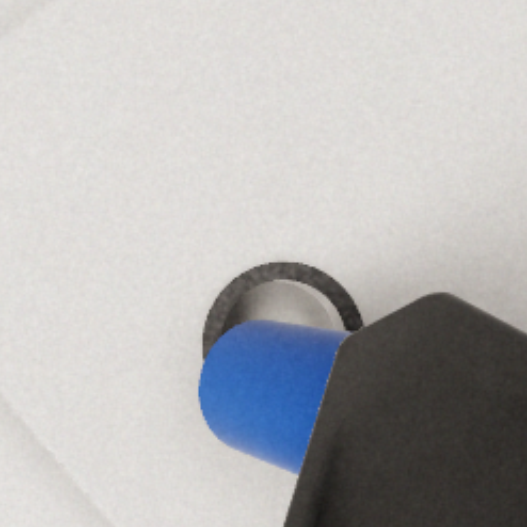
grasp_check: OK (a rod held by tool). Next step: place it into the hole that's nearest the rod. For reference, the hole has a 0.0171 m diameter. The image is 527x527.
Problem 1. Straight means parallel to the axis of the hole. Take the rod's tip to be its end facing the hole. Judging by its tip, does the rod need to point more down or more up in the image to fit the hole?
down

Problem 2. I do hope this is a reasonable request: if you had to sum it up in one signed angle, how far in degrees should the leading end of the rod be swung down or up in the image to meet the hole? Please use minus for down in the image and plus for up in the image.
-4°

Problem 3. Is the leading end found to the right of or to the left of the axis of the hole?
left

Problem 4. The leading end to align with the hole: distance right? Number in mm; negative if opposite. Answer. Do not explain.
5.2

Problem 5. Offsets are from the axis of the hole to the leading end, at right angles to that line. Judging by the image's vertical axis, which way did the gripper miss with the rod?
Down

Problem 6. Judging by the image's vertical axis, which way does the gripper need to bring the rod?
Up

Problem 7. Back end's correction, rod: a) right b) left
b

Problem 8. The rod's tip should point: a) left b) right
b
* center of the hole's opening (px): (285, 344)
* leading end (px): (257, 386)
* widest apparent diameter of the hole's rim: 131 px
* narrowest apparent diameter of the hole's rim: 127 px
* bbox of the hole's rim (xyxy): [220, 279, 348, 409]

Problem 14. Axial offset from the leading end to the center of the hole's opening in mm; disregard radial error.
Can't tell exactly from nearly end-on: about 0 to 13 mm. A look from the side would settle it.
